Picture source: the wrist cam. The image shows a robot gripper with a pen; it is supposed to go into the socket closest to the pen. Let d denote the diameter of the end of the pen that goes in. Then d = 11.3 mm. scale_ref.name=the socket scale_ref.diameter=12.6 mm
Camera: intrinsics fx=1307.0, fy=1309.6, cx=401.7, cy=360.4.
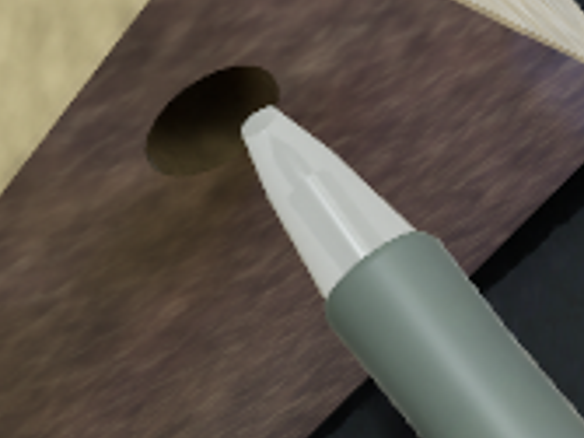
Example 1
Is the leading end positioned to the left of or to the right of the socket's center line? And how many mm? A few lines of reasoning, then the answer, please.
Leading end at (259, 121), socket at (213, 122)
Gap along the axis ≈ 0.5 mm
Pushed straight in, it lands at (256, 117)
Its miss has a component of 37.8 px right
Scale that way ≈ 11.88 px/mm
Offset = 37.8 / 11.88 = 3.2 mm
Final answer: 3.2 mm right

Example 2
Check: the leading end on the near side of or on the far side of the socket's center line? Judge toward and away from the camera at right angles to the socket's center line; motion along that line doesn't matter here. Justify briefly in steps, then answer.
Leading end at (259, 121), socket at (213, 122)
Gap along the axis ≈ 0.5 mm
Pushed straight in, it lands at (256, 117)
Its miss has a component of 20.9 px to the far side
Scale that way ≈ 6.51 px/mm
Offset = 20.9 / 6.51 = 3.2 mm
Final answer: Far side

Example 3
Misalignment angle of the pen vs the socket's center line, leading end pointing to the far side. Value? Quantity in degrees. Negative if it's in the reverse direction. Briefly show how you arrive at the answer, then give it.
If it were straight, the pen would be seen about 58° from end-on
It's seen about 64° from end-on
Its rear end leans 64 - 58 = 6° to the far side, so its leading end points to the near side
Final answer: -6

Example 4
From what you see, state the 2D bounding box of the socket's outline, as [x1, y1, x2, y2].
[144, 65, 278, 177]

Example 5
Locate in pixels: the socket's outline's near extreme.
(186, 87)

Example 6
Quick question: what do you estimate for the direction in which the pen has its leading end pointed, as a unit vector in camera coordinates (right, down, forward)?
[-0.59, -0.77, 0.24]

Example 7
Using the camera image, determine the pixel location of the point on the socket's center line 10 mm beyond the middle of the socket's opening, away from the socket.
(275, 210)

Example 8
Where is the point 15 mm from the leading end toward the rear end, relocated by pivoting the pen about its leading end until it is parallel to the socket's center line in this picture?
(353, 251)

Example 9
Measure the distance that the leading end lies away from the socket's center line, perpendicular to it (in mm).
4.5
